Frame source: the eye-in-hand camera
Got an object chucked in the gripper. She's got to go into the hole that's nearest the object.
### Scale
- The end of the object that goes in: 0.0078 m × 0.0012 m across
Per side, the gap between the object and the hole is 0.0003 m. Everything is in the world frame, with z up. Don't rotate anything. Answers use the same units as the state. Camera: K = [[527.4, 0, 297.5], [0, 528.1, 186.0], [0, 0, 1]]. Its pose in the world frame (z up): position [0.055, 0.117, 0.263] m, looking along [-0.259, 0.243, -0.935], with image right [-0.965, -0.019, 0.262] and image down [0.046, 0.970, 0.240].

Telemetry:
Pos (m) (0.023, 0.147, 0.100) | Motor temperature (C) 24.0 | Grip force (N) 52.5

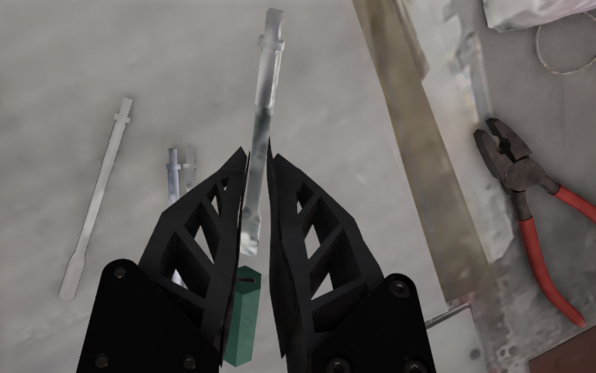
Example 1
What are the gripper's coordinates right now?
(0.023, 0.147, 0.100)

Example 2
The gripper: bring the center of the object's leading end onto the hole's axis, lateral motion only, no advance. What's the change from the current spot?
(-0.001, -0.002, -0.004)
